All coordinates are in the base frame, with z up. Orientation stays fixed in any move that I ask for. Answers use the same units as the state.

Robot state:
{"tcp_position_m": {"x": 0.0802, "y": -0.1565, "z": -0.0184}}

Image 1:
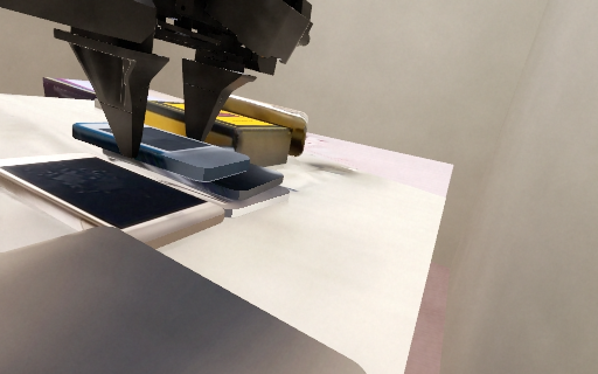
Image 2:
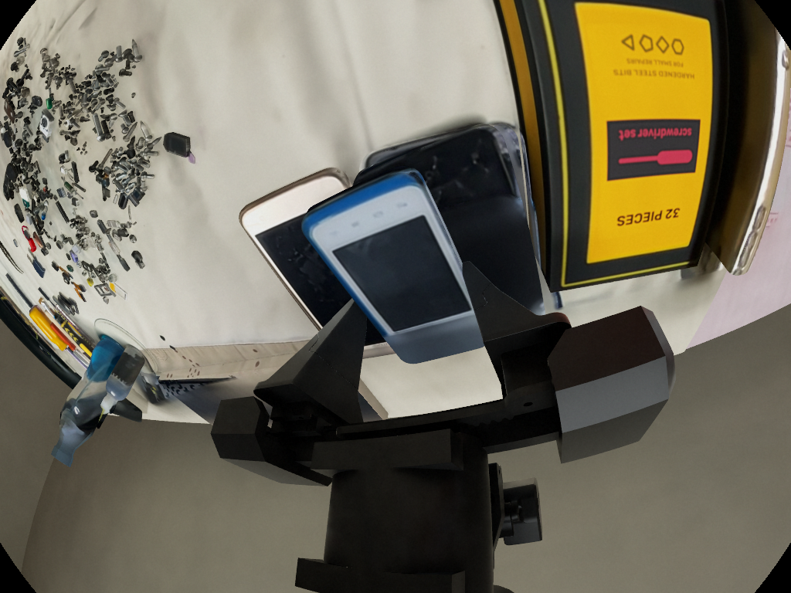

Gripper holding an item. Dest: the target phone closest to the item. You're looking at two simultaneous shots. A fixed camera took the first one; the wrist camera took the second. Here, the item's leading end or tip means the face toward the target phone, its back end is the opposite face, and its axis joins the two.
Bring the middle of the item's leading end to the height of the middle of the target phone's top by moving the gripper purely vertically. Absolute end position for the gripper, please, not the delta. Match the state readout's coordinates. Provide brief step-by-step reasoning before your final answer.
Now at {"x": 0.0802, "y": -0.1565, "z": -0.0184}
Move by {"x": 0.0000, "y": 0.0000, "z": -0.0061}
x: 0.0802 + 0.0000 = 0.0802
y: -0.1565 + 0.0000 = -0.1565
z: -0.0184 - 0.0061 = -0.0245
Final answer: {"x": 0.0802, "y": -0.1565, "z": -0.0245}
